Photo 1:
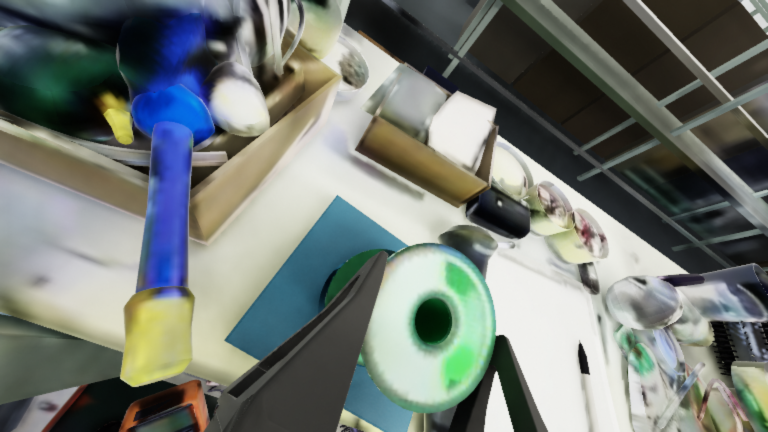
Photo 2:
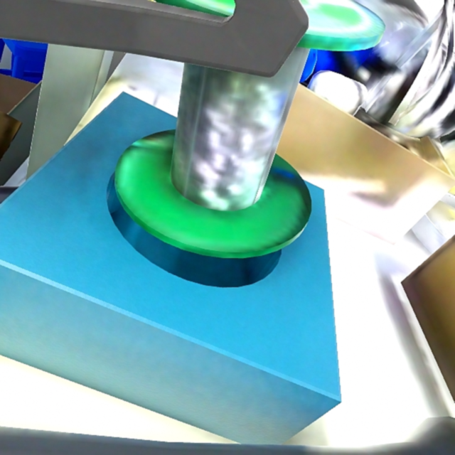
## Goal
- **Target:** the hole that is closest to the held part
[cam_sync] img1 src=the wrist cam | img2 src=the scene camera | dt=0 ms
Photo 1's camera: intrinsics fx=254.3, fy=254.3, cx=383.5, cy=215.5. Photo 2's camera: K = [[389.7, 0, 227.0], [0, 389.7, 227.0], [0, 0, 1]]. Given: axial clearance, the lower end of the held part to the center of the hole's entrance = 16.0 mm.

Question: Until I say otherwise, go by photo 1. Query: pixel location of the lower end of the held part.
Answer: (379, 304)
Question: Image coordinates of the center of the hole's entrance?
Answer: (370, 307)
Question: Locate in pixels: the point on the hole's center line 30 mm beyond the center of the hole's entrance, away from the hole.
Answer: (387, 302)
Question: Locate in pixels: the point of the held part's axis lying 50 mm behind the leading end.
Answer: (412, 314)
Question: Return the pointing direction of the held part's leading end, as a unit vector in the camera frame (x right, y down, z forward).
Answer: [-0.38, 0.20, 0.90]
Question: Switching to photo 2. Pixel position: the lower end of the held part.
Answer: (215, 185)
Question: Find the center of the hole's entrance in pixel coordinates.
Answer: (200, 211)
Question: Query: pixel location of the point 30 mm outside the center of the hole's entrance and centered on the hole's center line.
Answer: (228, 157)
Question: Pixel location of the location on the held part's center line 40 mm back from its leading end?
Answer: (236, 93)
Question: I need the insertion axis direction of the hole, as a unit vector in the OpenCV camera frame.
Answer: [-0.41, 0.68, 0.61]
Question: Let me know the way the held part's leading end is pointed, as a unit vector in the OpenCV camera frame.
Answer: [-0.20, 0.72, 0.66]
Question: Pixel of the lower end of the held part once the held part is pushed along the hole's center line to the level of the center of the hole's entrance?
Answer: (201, 212)
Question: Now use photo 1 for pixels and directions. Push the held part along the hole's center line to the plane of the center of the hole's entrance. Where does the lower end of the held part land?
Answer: (371, 306)
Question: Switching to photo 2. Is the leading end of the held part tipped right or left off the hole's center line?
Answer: right
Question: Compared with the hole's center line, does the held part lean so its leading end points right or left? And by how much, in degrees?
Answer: right, 12°
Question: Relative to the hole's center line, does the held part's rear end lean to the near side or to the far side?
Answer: near side
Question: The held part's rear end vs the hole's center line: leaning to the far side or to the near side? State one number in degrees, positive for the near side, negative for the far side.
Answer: 4
